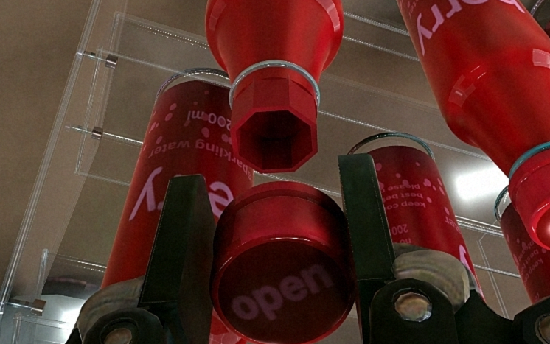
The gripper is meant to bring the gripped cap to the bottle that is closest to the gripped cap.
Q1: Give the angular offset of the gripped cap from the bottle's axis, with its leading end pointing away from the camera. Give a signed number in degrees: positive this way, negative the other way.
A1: 14
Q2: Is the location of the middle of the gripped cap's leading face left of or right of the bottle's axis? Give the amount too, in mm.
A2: 2 mm right
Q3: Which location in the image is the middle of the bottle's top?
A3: (274, 141)
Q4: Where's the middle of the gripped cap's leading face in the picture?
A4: (282, 240)
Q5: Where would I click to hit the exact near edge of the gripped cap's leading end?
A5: (282, 180)
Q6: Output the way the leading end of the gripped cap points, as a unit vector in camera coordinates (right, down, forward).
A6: [0.00, -0.38, 0.93]
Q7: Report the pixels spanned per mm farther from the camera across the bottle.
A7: 3.0
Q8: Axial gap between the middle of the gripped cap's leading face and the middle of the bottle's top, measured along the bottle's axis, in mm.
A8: 33 mm
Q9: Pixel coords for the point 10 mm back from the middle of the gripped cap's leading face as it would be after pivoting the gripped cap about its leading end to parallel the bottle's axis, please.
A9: (283, 279)
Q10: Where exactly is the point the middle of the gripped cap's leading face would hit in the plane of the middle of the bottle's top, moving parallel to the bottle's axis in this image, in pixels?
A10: (281, 142)
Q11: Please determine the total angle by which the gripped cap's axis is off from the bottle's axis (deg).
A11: 14
